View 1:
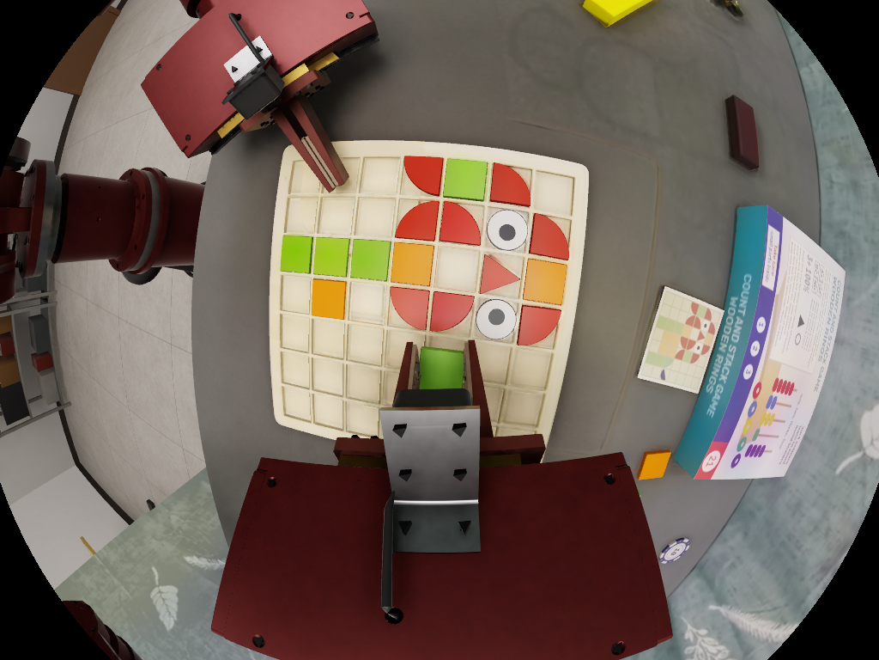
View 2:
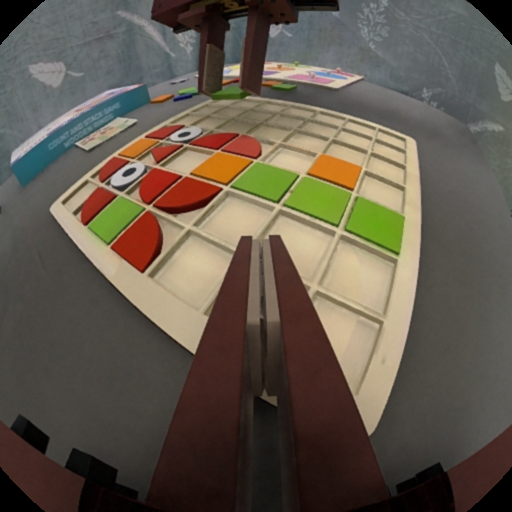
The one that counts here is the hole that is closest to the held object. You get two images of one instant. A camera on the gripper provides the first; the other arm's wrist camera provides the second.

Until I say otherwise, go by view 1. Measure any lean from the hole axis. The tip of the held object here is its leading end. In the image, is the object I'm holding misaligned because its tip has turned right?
No

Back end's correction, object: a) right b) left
b

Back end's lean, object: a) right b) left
a

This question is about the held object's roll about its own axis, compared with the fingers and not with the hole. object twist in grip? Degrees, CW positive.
+8.7°

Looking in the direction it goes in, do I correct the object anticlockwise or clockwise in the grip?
anticlockwise

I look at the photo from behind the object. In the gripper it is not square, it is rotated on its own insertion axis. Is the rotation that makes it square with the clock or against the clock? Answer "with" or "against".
against
